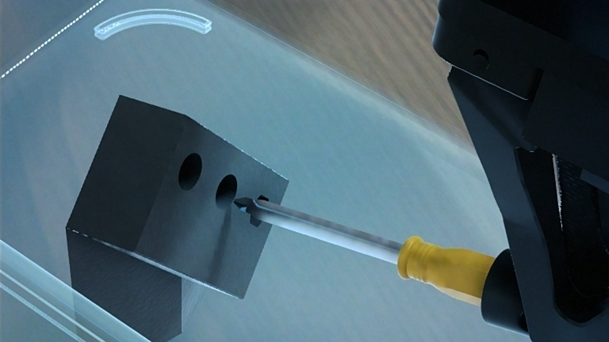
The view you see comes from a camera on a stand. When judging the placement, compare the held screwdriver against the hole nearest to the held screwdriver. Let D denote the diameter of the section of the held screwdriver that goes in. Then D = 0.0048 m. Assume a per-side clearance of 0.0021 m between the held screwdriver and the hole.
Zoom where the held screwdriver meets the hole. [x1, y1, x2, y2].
[180, 120, 350, 290]
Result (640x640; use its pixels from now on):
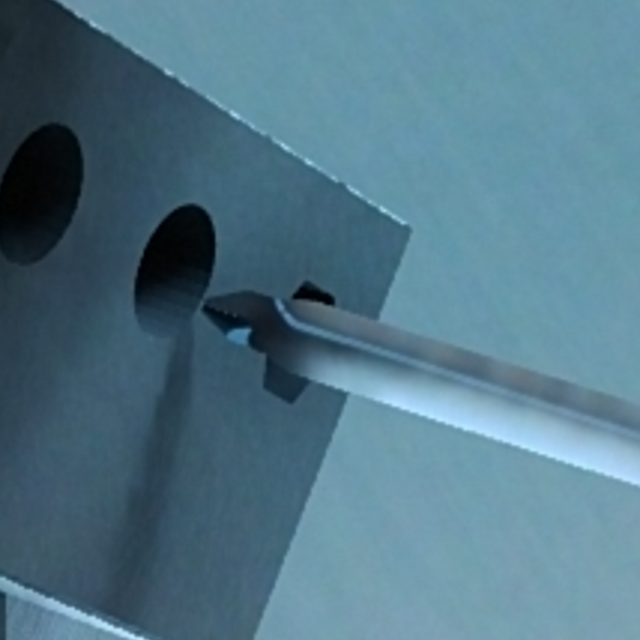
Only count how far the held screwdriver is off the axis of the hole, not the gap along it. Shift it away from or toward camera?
Toward
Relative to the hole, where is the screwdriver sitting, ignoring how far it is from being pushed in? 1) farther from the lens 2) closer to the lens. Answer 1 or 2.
1
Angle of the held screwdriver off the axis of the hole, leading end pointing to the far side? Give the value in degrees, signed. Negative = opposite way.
1
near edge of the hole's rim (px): (140, 260)
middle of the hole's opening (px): (175, 272)
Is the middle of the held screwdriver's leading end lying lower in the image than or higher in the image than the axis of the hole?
lower
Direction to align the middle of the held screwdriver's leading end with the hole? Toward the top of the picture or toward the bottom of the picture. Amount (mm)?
1.5 mm up
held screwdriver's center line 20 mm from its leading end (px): (463, 388)
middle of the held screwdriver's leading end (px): (205, 305)
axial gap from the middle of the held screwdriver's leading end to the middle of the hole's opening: 1.2 mm
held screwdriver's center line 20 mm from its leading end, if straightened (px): (464, 392)
